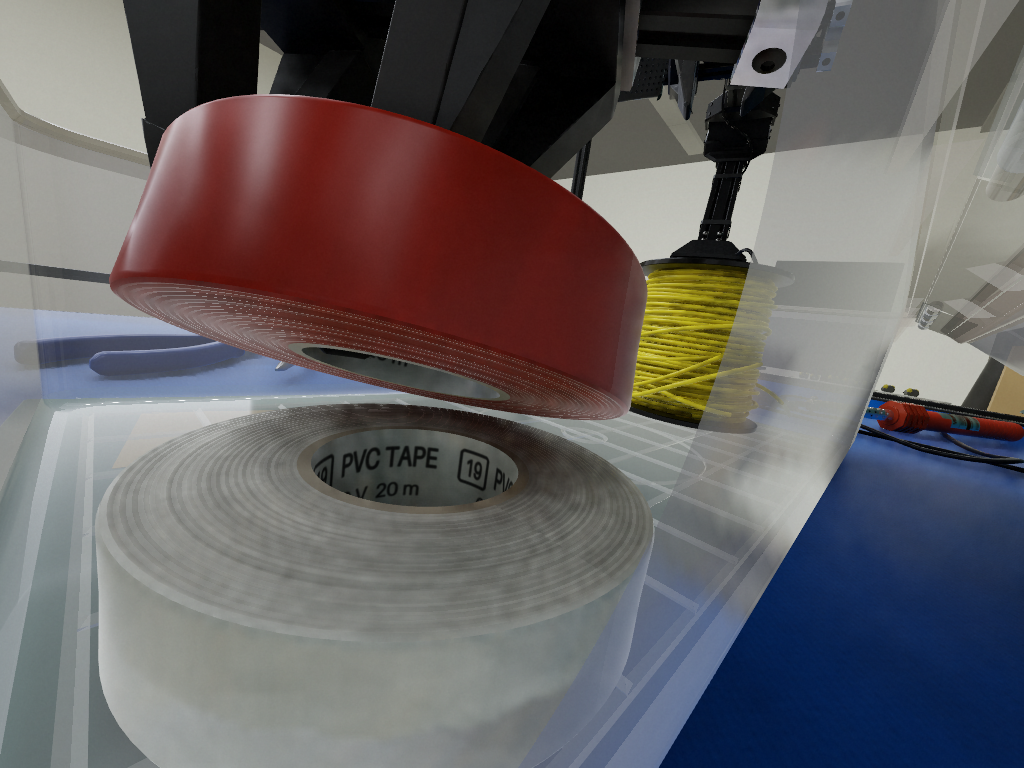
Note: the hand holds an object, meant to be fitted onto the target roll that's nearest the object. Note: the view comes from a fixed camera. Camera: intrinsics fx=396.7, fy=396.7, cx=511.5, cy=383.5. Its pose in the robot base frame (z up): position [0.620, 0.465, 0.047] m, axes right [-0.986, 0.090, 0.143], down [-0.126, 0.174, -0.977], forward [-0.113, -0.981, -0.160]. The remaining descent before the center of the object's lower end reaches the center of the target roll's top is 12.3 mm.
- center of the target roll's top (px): (420, 458)
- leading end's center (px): (406, 377)
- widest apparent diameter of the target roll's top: 563 px
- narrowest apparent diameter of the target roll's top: 238 px
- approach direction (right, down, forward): [-0.14, 0.98, 0.16]
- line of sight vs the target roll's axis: 69°
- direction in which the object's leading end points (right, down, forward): [-0.19, 0.97, -0.15]
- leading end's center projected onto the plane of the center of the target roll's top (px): (399, 446)
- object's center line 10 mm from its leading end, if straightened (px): (412, 317)
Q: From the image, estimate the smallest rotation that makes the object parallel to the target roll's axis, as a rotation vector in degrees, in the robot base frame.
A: [-17, 5, 0]
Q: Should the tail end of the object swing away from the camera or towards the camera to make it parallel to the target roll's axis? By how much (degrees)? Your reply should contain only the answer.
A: 17° towards
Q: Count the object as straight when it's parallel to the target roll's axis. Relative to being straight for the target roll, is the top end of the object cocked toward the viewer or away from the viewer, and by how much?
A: Away from the viewer, 17°
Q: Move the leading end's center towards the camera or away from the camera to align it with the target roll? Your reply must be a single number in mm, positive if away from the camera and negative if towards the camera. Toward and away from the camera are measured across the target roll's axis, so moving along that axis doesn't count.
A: -5
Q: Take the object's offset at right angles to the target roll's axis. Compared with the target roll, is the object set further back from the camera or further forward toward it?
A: Further back
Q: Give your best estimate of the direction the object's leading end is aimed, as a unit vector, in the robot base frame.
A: [0.09, 0.30, -0.95]
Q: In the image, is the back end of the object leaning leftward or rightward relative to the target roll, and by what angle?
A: Rightward, 7°
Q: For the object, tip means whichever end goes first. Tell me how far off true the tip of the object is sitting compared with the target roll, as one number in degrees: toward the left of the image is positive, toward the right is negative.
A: 7°
